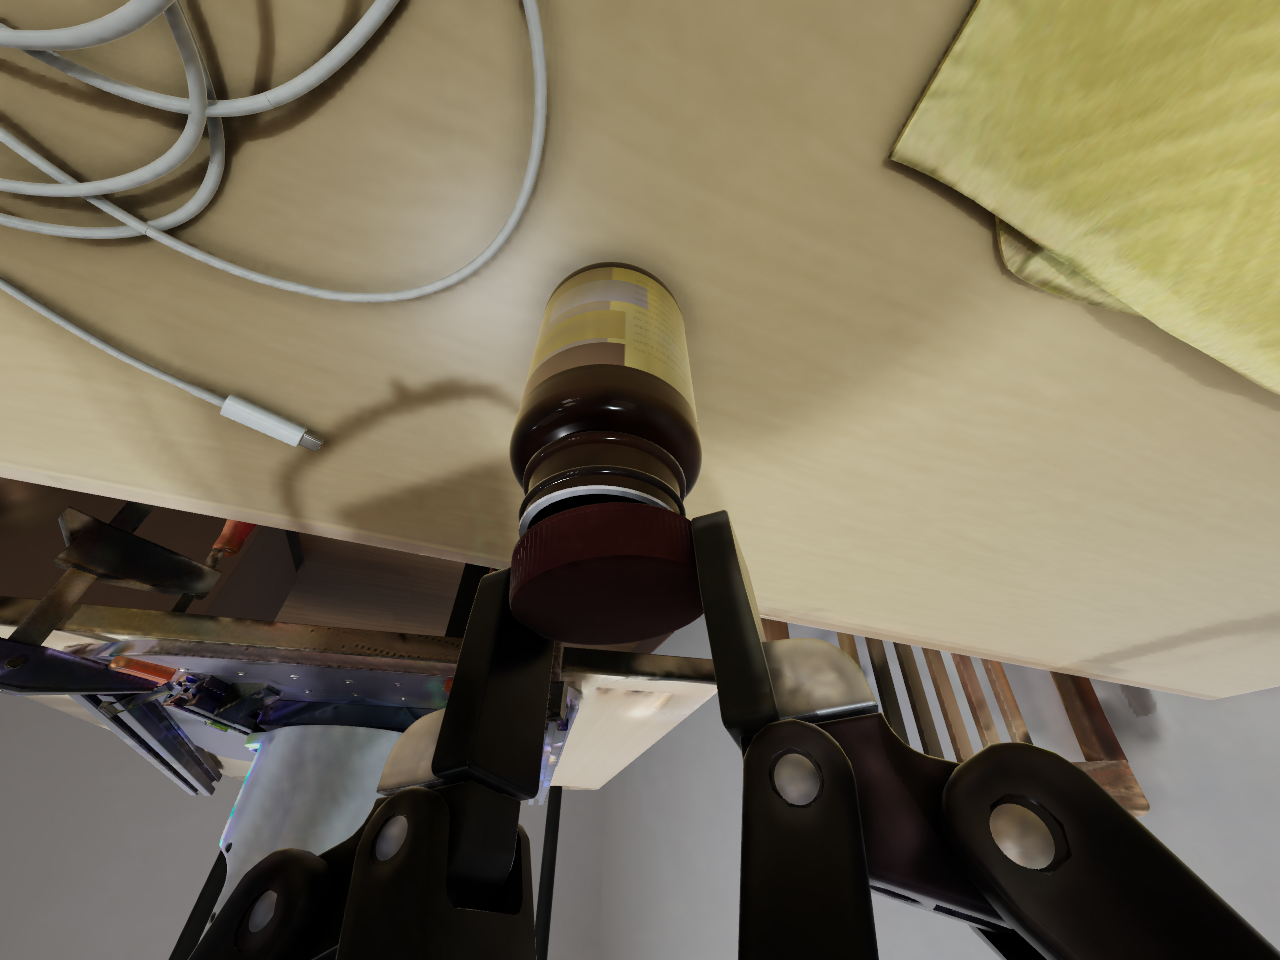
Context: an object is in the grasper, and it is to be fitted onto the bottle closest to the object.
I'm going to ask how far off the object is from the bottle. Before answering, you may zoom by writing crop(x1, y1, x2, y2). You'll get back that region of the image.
crop(460, 400, 770, 710)
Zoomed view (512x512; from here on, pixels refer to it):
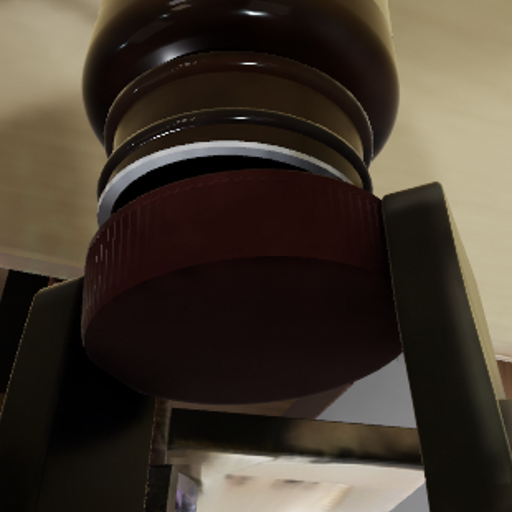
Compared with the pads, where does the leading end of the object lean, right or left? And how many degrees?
0°
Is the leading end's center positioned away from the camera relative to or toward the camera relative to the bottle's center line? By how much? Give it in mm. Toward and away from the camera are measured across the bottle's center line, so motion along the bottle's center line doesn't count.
Away, 3 mm
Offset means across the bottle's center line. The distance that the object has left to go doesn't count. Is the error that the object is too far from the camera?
Yes
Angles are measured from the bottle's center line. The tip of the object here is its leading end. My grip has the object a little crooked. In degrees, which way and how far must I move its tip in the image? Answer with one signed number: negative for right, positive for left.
-5°
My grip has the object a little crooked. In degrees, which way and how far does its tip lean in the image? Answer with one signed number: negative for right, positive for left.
5°
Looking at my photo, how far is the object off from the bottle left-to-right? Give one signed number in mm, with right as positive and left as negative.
+2 mm
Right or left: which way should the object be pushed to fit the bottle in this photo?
It should be pushed to the left.
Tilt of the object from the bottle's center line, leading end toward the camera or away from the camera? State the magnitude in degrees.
0°
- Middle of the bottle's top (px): (235, 233)
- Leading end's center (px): (250, 265)
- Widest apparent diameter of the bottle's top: 276 px
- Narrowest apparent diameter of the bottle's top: 154 px
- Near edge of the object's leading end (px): (257, 167)
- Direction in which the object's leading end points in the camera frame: [-0.09, -0.76, 0.65]
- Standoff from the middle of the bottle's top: 3 mm
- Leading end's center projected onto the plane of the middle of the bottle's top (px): (251, 245)
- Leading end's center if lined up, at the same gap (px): (234, 253)
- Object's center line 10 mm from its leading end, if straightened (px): (248, 338)
